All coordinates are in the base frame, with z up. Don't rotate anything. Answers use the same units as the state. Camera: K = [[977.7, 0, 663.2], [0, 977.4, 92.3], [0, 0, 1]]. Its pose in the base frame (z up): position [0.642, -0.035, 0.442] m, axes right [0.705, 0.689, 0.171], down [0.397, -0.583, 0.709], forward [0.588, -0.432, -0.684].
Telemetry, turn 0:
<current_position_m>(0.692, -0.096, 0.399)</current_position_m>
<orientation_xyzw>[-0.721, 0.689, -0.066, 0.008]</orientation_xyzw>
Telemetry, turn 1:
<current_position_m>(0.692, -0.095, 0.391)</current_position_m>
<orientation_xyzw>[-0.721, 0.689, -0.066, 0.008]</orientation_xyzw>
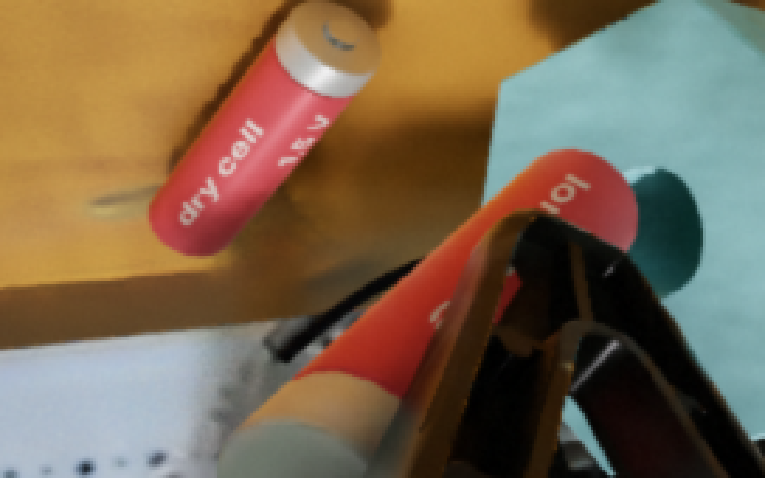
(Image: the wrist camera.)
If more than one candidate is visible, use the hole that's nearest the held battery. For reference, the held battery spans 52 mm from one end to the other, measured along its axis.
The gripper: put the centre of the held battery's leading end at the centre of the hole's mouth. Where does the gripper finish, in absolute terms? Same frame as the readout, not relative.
(0.704, -0.097, 0.389)

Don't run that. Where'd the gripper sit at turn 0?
(0.692, -0.096, 0.399)

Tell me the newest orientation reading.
[-0.721, 0.689, -0.066, 0.008]

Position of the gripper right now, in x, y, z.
(0.692, -0.095, 0.391)
